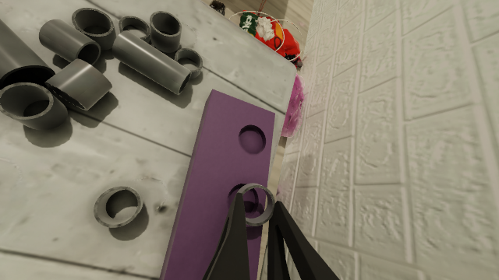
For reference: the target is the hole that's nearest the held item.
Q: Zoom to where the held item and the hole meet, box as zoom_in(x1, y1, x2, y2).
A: zoom_in(220, 140, 320, 240)
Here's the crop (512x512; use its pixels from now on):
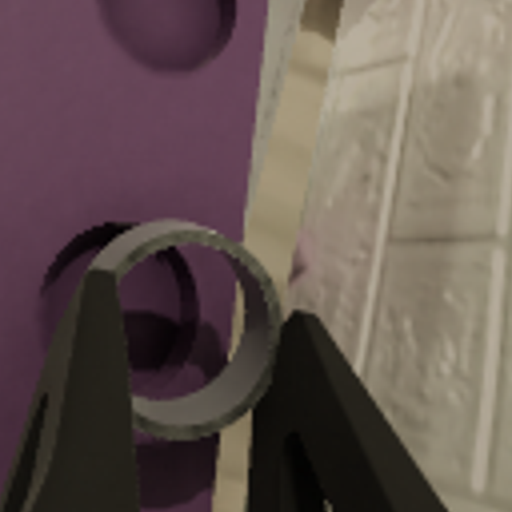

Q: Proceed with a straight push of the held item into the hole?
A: Not yet. Swing the held item's back end 10.5° toward the top of the picture and 10.2° further from the camera, pivoting on its leading end. Then guide it straight in.

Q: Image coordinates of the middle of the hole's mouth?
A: (121, 311)

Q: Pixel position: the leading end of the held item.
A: (166, 315)

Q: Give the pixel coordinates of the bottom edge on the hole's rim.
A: (112, 405)

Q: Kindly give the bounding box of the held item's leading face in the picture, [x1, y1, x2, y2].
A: [73, 220, 255, 412]

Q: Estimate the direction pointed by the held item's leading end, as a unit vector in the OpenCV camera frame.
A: [-0.24, 0.10, 0.96]

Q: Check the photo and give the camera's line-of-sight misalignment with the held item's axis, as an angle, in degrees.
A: 19.4

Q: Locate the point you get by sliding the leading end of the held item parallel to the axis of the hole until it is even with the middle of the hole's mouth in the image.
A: (122, 311)
